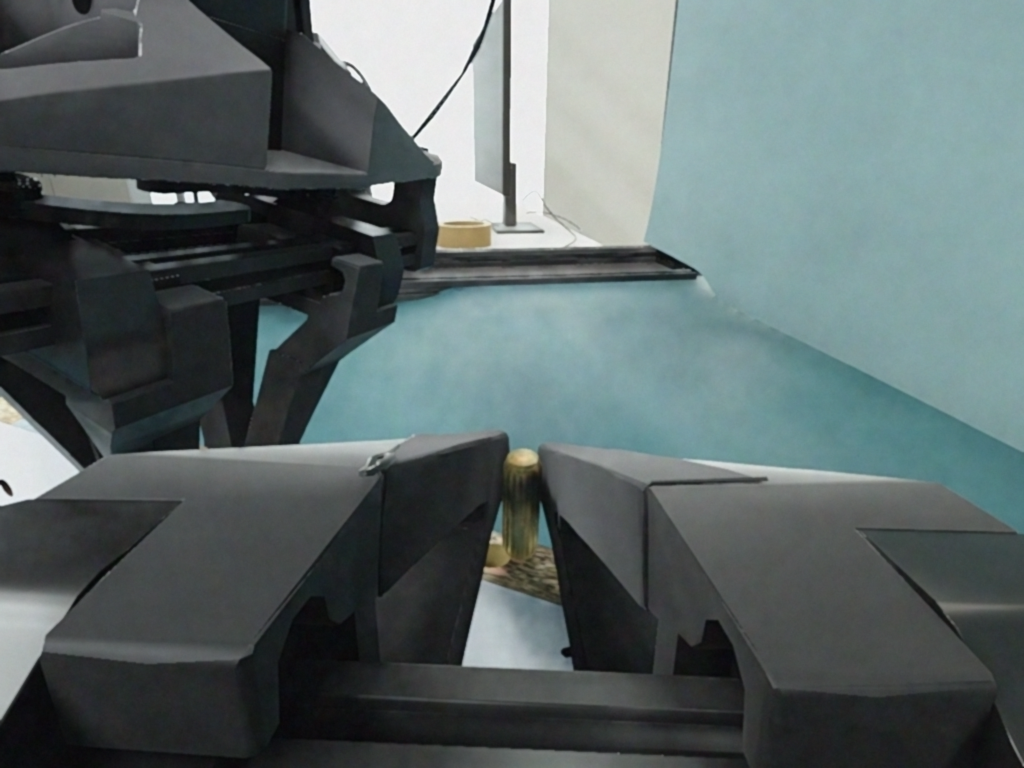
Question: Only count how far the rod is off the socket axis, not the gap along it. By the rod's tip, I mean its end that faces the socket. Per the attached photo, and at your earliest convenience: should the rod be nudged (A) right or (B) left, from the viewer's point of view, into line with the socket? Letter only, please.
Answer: B

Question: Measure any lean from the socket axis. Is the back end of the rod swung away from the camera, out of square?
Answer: No
